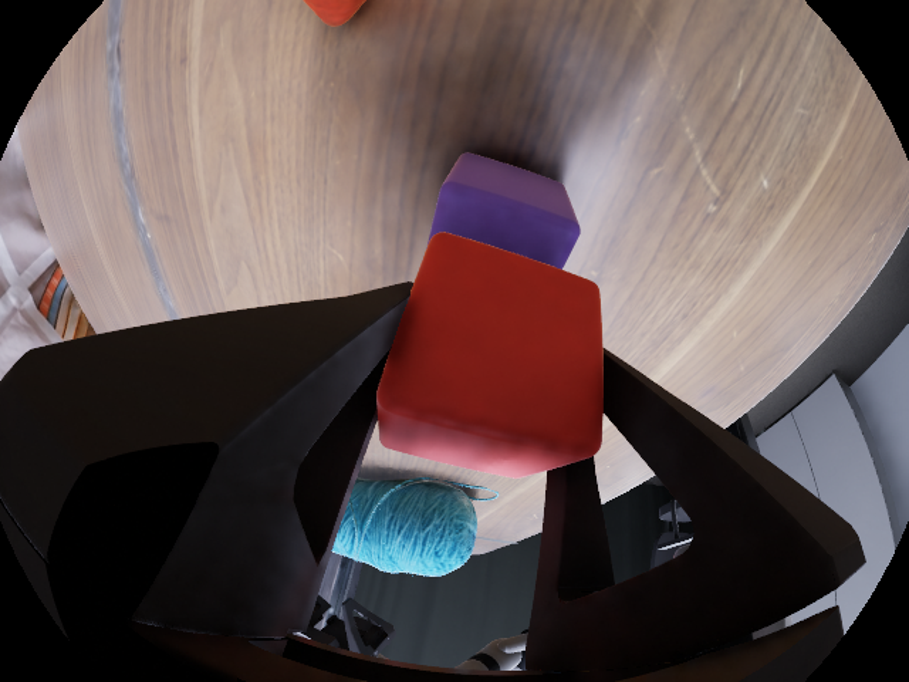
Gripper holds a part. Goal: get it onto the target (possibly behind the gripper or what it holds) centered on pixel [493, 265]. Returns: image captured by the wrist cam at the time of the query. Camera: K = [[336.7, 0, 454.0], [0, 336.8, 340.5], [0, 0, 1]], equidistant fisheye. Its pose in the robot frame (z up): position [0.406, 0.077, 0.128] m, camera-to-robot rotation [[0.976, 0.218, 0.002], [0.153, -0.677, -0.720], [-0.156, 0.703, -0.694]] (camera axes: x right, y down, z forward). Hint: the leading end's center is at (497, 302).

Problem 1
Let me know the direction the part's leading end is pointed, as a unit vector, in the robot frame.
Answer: [0.01, 0.24, -0.97]
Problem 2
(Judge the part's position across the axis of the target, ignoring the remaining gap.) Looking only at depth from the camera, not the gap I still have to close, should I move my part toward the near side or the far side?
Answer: Toward the near side.
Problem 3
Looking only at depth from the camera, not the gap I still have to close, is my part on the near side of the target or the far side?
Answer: It's on the far side.
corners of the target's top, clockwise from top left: (442, 184), (583, 231), (530, 329), (417, 296)
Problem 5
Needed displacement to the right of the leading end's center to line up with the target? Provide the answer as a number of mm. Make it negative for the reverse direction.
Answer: -2.3
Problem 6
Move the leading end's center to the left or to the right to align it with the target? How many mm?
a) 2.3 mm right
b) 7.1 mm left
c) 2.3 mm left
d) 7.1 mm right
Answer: c
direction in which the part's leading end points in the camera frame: [0.20, -0.84, 0.50]
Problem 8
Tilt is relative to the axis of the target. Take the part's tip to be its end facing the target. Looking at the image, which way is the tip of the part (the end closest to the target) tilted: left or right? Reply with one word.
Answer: right
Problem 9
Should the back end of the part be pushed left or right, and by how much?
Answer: Right, 3°
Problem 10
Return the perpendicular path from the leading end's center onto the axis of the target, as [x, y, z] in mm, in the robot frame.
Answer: [-2.6, 2.3, 0.0]
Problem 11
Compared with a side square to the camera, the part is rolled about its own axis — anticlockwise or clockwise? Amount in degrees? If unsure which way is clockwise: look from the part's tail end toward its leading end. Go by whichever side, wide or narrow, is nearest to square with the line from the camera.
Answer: clockwise, 12°
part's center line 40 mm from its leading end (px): (470, 448)
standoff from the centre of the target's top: 14.1 mm
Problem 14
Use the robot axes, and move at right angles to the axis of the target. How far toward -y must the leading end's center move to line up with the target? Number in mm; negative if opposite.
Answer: -2.3
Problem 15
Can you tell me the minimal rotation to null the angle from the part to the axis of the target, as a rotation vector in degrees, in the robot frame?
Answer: [-14, 1, 0]
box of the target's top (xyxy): [417, 184, 583, 329]
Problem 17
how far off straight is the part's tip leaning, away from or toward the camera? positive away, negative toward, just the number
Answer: -14°
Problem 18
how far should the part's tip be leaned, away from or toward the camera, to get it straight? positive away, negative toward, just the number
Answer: +14°
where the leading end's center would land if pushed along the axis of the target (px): (499, 273)
